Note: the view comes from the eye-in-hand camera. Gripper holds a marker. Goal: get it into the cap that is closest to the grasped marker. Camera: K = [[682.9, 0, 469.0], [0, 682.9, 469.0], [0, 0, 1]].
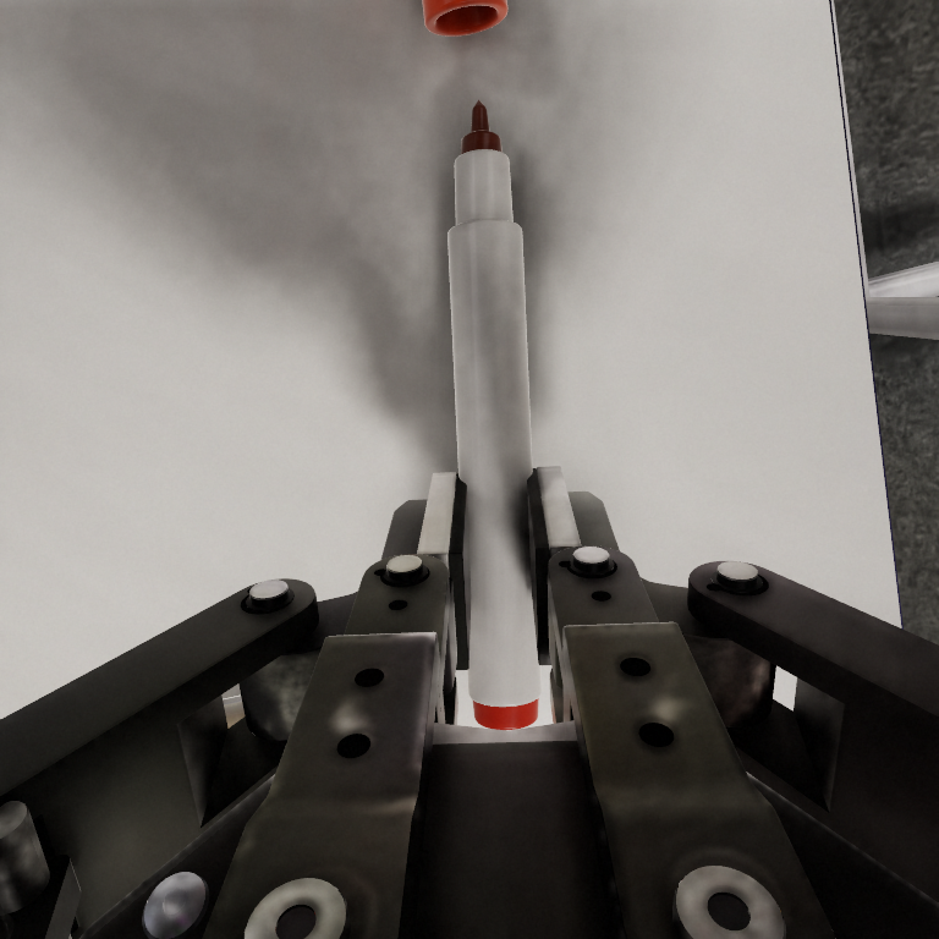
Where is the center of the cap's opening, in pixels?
[466, 20]
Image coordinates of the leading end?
[478, 99]
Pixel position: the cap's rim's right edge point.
[497, 14]
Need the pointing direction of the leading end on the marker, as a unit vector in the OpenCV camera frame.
[-0.05, -1.00, -0.03]
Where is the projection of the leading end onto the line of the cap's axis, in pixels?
[477, 100]
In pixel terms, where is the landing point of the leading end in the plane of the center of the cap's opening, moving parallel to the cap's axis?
[468, 19]
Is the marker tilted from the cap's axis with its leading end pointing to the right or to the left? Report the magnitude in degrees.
right, 5 degrees
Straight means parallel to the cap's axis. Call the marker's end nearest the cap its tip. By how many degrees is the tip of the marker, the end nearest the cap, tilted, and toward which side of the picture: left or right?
5° to the right
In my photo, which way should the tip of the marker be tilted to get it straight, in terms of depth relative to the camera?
Toward the camera
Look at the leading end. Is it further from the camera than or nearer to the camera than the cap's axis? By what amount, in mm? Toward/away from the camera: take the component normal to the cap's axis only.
0 mm
